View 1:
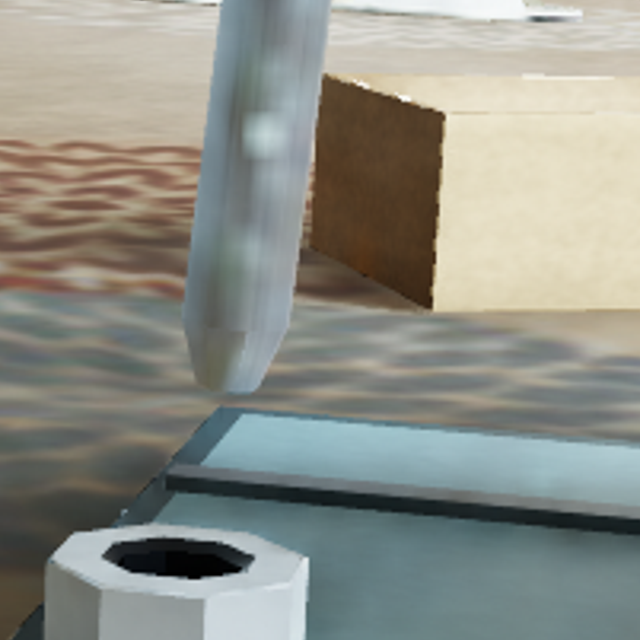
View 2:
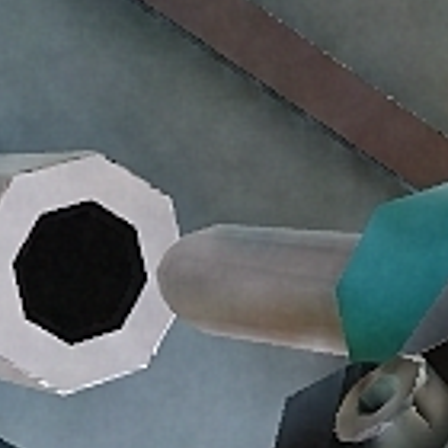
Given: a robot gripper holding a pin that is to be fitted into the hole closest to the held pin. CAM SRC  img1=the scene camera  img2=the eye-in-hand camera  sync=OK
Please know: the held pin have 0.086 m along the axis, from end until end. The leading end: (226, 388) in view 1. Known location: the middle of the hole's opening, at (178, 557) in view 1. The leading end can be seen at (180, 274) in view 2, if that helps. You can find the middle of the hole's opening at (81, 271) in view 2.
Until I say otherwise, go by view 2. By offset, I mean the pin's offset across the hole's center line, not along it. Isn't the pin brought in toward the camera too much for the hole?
No
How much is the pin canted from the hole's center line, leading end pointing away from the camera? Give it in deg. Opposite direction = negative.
-4
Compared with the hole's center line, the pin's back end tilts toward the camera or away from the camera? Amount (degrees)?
4° away
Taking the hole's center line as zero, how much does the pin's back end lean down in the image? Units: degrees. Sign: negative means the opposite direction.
0
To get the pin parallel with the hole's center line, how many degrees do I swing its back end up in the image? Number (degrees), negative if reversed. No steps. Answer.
0
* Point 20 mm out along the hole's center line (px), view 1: (188, 337)
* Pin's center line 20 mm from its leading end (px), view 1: (255, 164)
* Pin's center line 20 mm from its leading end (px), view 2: (292, 287)
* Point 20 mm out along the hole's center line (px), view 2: (162, 280)
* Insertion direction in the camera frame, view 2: [-0.49, 0.09, 0.87]
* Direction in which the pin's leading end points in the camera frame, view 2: [-0.55, 0.07, 0.83]
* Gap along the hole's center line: 15 mm
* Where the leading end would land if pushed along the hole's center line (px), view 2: (118, 269)
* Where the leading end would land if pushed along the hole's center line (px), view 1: (218, 555)
